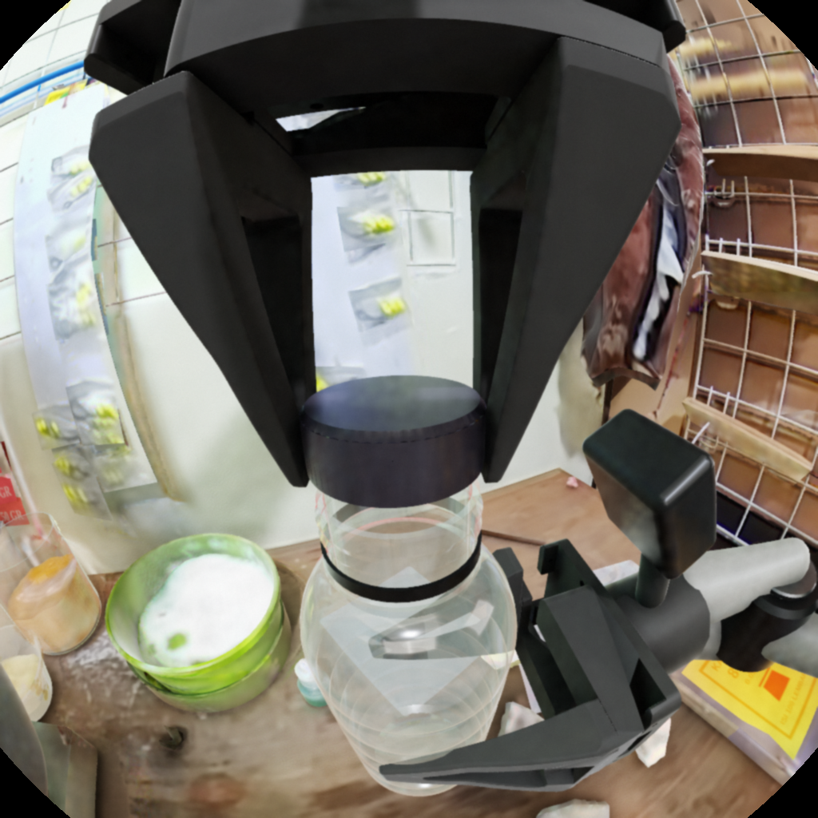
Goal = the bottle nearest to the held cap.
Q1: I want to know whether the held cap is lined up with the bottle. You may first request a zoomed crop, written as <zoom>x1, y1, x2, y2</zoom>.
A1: <zoom>230, 340, 550, 660</zoom>
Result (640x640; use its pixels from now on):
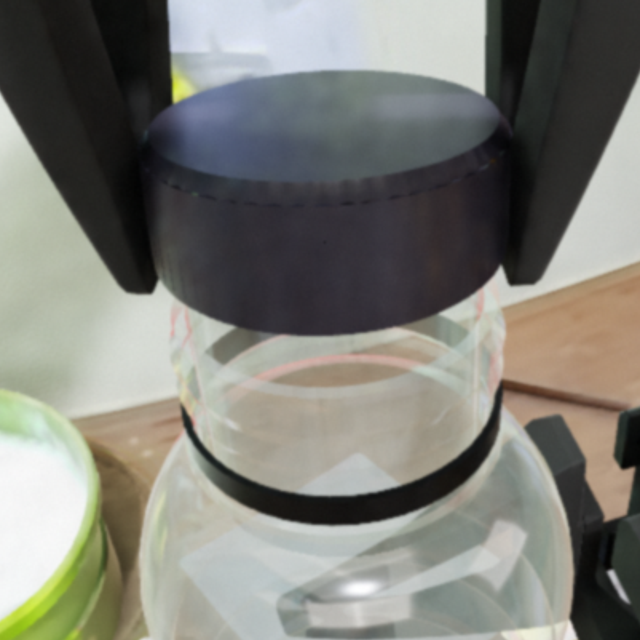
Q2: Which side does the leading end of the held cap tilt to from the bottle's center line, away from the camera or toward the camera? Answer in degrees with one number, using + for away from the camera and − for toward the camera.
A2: 0
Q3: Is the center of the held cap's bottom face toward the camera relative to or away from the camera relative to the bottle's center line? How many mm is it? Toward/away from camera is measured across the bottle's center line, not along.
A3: away, 2 mm
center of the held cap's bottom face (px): (329, 235)
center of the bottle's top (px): (334, 292)
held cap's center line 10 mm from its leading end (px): (324, 149)
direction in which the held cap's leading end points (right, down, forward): [0.03, 0.94, 0.33]
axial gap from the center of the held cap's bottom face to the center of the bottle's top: 6 mm
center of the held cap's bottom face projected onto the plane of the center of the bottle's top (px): (332, 283)
